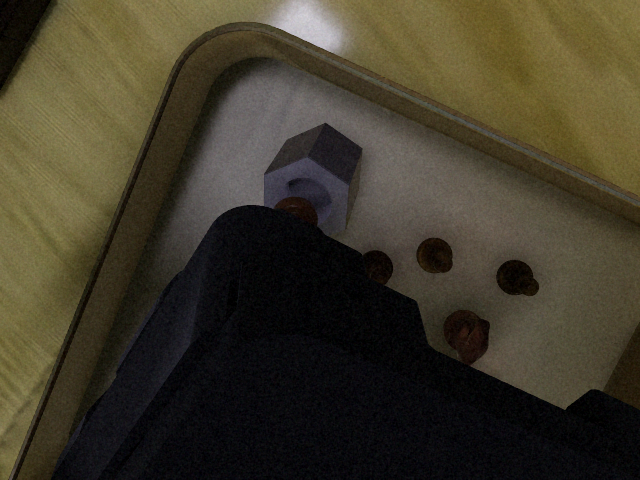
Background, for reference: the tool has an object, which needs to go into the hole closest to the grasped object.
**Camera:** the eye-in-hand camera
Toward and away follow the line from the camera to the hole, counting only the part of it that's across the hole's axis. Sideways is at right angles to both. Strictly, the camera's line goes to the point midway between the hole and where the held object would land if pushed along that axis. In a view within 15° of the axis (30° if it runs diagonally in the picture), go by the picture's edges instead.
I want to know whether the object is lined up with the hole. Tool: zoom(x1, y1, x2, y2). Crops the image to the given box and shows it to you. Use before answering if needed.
zoom(220, 140, 350, 270)
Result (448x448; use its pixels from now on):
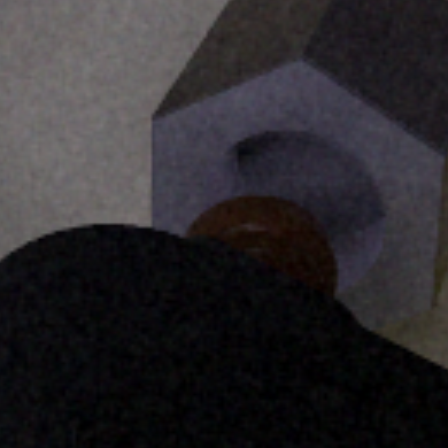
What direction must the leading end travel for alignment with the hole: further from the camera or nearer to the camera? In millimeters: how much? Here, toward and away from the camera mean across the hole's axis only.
Nearer, 3.5 mm
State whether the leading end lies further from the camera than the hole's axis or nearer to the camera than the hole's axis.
Further
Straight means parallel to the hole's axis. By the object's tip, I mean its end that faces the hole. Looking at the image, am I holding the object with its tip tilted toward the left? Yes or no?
Yes
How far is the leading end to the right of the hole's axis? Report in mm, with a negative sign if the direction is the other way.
-1.2
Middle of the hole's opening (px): (293, 216)
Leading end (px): (256, 259)
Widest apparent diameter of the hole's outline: 187 px
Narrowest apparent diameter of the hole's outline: 164 px
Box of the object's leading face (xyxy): [176, 191, 335, 324]
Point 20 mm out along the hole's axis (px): (239, 330)
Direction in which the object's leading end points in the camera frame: [-0.05, -0.58, 0.81]
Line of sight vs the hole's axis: 28 deg
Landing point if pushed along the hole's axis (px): (264, 243)
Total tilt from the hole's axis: 15 deg
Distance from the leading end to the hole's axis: 3.7 mm
